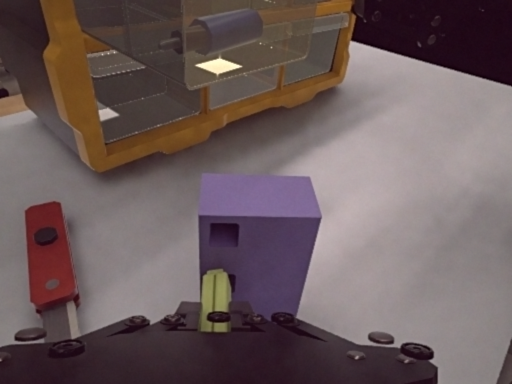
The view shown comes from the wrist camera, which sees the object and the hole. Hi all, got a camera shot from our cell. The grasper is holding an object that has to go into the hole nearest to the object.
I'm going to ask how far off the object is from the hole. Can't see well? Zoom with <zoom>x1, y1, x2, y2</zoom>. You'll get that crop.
<zoom>120, 190, 270, 340</zoom>
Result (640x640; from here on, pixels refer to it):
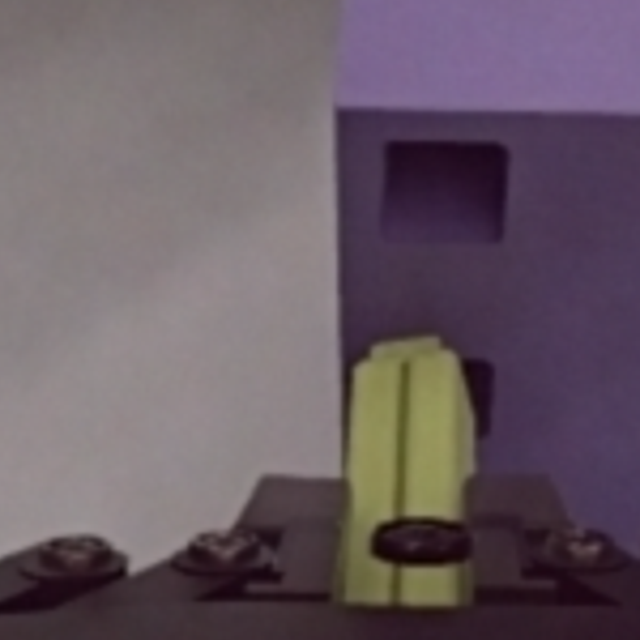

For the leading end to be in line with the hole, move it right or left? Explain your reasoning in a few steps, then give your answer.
Leading end at (414,368), hole at (436,400)
Gap along the axis ≈ 2.7 mm
Pushed straight in, it lands at (414,347)
Its miss has a component of 23.0 px left
Scale that way ≈ 9.52 px/mm
Offset = 23.0 / 9.52 = 2.4 mm
Answer: right

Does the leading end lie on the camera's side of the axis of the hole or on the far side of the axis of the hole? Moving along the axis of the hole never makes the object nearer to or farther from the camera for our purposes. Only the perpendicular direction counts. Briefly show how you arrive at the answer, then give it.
Leading end at (414,368), hole at (436,400)
Gap along the axis ≈ 2.7 mm
Pushed straight in, it lands at (414,347)
Its miss has a component of 53.3 px towards the camera
Scale that way ≈ 6.13 px/mm
Offset = 53.3 / 6.13 = 8.7 mm
Answer: camera's side

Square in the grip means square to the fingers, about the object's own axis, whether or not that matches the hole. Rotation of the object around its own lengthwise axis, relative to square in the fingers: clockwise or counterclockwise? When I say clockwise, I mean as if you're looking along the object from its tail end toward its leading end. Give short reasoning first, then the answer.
Across its leading end, its midline runs from (379,373) to (448,363)
Square in the fingers, that would run from (378,368) to (449,368)
So it's rolled about 12° counterclockwise
Answer: counterclockwise

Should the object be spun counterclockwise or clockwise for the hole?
Clockwise

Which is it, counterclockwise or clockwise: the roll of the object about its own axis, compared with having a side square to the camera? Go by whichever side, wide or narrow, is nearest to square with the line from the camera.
counterclockwise
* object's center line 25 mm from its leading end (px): (406,581)
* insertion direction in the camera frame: [-0.06, -0.61, 0.79]
